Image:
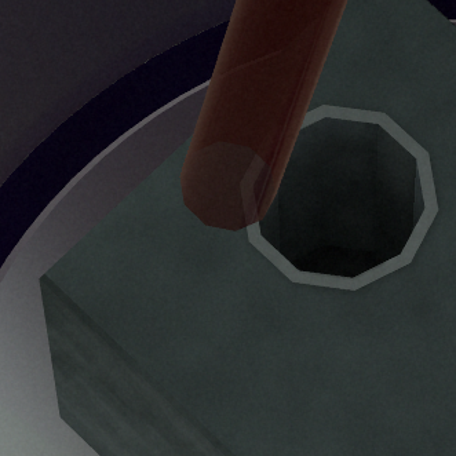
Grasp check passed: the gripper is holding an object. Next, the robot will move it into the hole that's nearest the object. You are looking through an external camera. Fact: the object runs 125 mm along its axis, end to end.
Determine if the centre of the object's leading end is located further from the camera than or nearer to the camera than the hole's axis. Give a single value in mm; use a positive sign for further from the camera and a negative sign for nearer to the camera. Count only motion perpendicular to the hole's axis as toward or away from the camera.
0.1

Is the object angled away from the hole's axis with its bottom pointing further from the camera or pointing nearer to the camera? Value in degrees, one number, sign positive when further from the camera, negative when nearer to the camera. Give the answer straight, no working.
-3

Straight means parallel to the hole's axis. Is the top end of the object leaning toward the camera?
No

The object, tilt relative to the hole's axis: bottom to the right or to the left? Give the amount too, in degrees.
9° left

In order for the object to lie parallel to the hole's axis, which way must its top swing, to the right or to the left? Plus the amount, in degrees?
9° left
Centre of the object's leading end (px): (227,186)
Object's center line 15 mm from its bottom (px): (264,79)
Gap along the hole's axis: 1.8 mm
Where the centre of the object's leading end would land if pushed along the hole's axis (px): (228,196)
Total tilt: 9°
